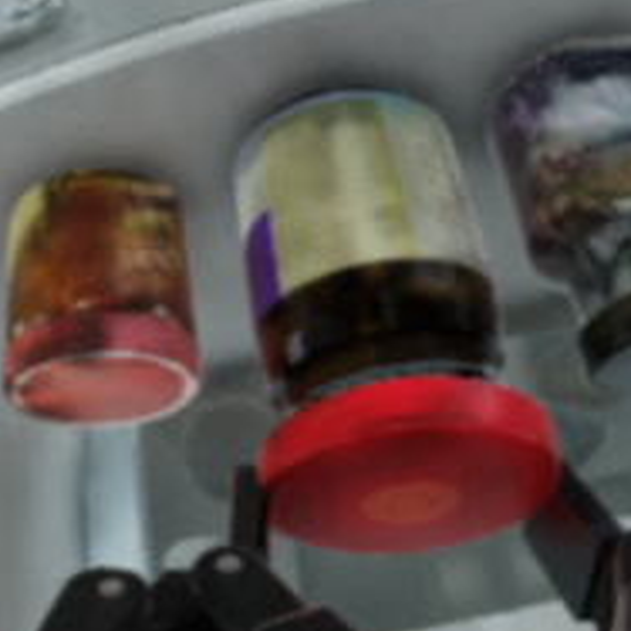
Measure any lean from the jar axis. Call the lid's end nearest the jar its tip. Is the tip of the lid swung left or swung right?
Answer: It's swung right.
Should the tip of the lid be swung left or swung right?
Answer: It should be swung left.
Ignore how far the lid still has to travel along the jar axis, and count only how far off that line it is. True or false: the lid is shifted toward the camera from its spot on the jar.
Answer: True
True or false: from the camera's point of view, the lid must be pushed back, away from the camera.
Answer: True
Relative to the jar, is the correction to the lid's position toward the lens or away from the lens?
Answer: Away from the lens
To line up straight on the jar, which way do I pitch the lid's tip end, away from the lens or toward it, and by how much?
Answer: Toward the lens, 11°
